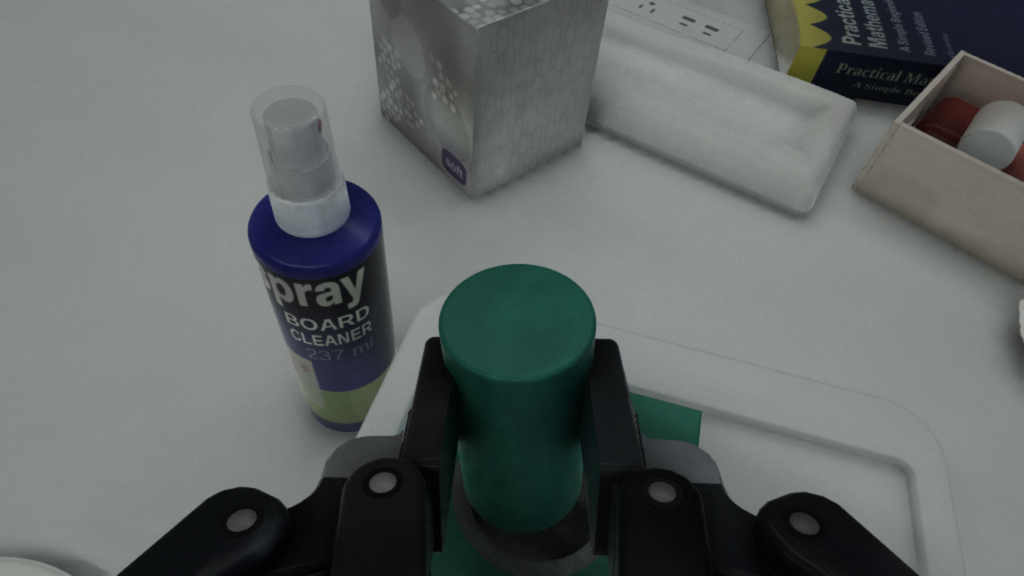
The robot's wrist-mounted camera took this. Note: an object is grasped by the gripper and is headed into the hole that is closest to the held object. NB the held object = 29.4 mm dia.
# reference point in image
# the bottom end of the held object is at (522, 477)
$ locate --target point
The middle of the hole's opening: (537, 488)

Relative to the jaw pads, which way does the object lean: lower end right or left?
Right
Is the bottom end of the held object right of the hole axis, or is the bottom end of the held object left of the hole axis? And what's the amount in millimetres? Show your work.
Lower end at (522, 477), hole at (537, 488)
Gap along the axis ≈ 2.1 mm
Pushed straight in, it lands at (521, 480)
Its miss has a component of 17.6 px left
Scale that way ≈ 4.0 px/mm
Offset = 17.6 / 4.0 = 4.4 mm
Answer: Left, 4.4 mm
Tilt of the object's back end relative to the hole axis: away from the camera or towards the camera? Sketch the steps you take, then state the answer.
If it were straight, the object would be seen about 23° from end-on
It's seen about 28° from end-on
Its back end leans 28 - 23 = 5° away from the camera, so its lower end points towards the camera
Answer: Away
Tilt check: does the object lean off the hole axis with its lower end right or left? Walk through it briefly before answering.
Lower end at (522, 477)
50 mm back along its center line: (518, 350)
If it were straight, that would be at (544, 374)
The difference has a component of 31.7 px left
At about 5.19 px/mm, that's 31.7 / 5.19 = 6.1 mm
Its back end leans asin(6.1 / 50) = 7° that way, so its lower end points right
Answer: Right
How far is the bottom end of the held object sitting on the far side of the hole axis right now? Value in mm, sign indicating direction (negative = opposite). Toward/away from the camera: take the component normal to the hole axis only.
1.1
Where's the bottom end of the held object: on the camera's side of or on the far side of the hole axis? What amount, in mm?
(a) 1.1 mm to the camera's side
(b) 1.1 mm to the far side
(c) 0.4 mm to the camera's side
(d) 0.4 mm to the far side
b
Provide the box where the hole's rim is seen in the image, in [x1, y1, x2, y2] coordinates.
[468, 425, 606, 561]
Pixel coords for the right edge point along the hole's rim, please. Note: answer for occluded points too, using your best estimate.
(606, 507)
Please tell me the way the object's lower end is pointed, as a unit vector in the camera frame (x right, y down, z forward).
[0.03, 0.70, 0.71]
